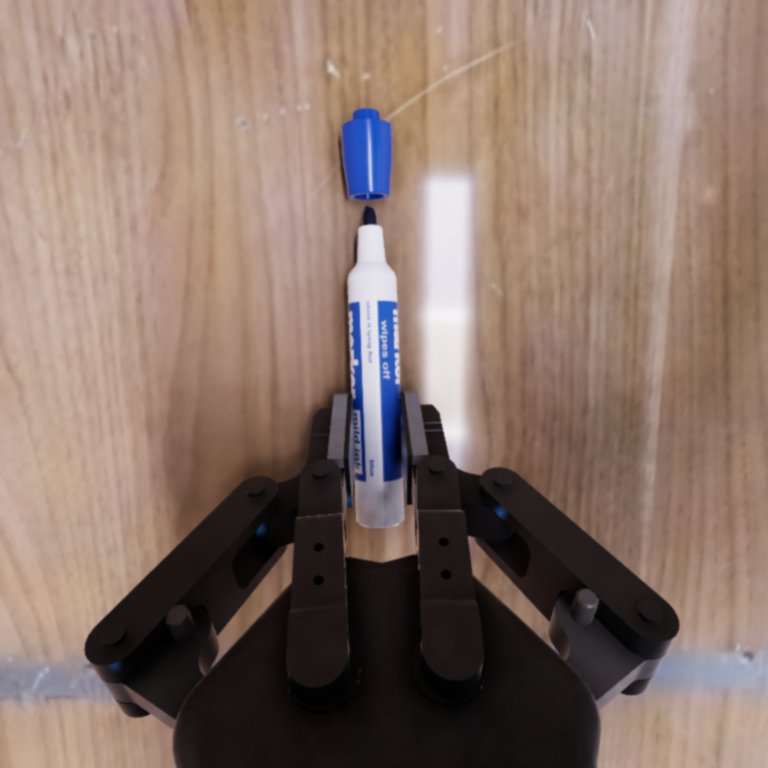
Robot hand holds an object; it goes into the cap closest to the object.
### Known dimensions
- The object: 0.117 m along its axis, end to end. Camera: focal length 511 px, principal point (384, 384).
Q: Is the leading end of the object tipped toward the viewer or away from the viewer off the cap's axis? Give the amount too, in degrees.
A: 7° away
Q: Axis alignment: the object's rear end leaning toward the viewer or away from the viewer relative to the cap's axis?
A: Toward
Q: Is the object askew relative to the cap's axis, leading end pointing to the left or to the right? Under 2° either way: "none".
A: none
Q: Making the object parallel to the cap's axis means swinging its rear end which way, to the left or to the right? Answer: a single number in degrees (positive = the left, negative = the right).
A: 0
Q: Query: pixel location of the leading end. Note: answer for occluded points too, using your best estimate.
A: (367, 204)
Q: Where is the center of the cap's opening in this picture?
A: (369, 196)
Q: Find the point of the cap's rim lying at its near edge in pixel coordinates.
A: (368, 193)
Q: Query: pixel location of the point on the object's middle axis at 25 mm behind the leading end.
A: (370, 273)
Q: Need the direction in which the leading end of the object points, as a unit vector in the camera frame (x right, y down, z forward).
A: [-0.03, -1.00, -0.05]
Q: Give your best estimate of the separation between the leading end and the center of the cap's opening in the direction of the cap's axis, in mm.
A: 2.3
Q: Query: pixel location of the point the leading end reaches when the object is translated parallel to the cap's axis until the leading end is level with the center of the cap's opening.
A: (367, 197)
